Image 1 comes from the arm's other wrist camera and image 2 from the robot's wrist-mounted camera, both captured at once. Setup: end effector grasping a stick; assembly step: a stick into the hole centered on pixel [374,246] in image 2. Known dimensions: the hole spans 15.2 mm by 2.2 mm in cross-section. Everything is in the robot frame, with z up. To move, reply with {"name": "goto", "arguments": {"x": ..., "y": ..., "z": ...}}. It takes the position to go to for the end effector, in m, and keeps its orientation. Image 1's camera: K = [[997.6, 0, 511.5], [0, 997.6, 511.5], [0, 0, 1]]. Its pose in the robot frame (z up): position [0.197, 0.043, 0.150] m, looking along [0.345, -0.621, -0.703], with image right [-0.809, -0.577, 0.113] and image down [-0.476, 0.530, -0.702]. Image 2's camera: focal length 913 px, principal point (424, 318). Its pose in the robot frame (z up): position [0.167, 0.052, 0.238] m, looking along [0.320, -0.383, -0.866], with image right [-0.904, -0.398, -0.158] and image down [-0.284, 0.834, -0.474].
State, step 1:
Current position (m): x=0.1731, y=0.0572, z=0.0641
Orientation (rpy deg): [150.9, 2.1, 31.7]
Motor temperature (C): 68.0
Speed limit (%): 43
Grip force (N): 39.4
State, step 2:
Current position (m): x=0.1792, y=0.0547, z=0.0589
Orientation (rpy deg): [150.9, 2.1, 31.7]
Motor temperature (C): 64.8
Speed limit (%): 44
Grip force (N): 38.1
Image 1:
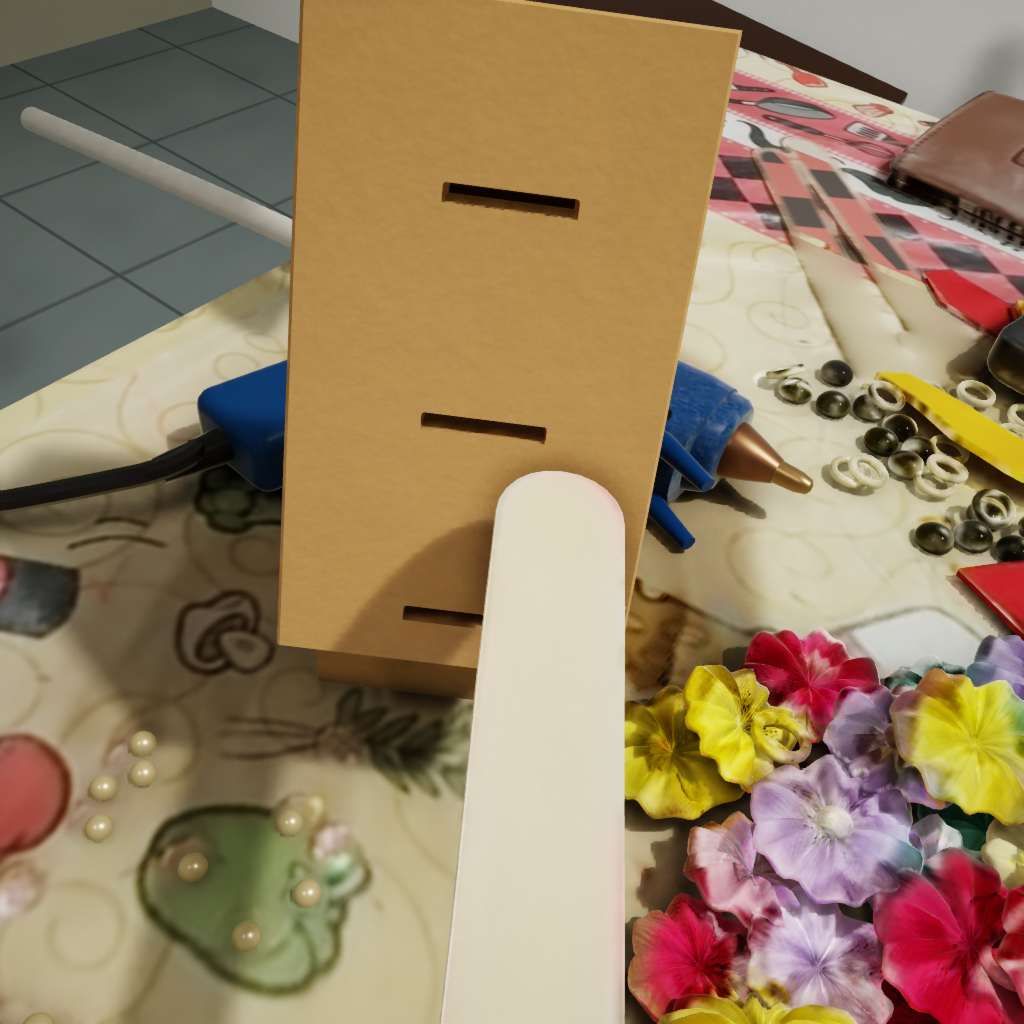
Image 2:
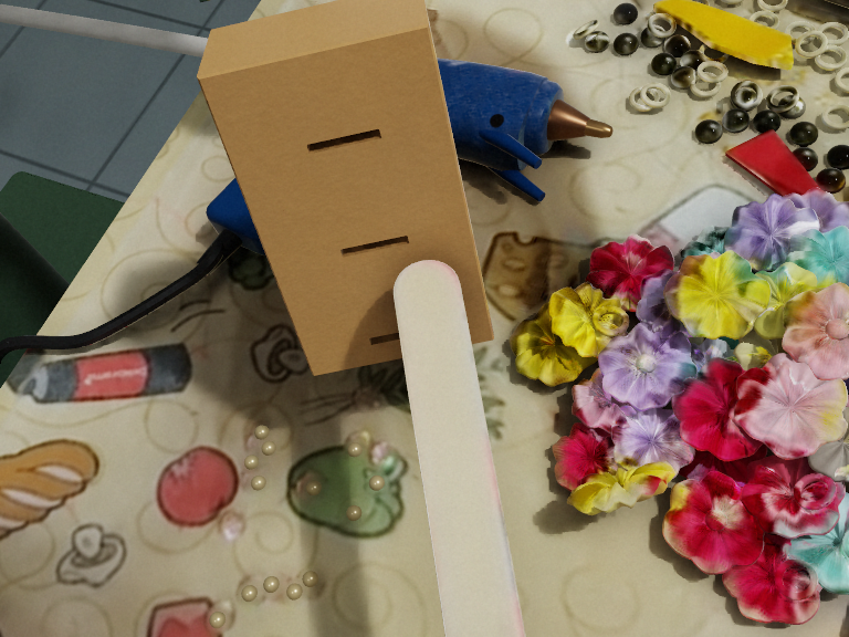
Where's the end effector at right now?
x=0.1792, y=0.0547, z=0.0589

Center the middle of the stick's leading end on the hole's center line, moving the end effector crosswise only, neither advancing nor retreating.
{"name": "goto", "arguments": {"x": 0.1880, "y": 0.0591, "z": 0.0611}}

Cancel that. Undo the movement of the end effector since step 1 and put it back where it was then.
{"name": "goto", "arguments": {"x": 0.1731, "y": 0.0572, "z": 0.0641}}
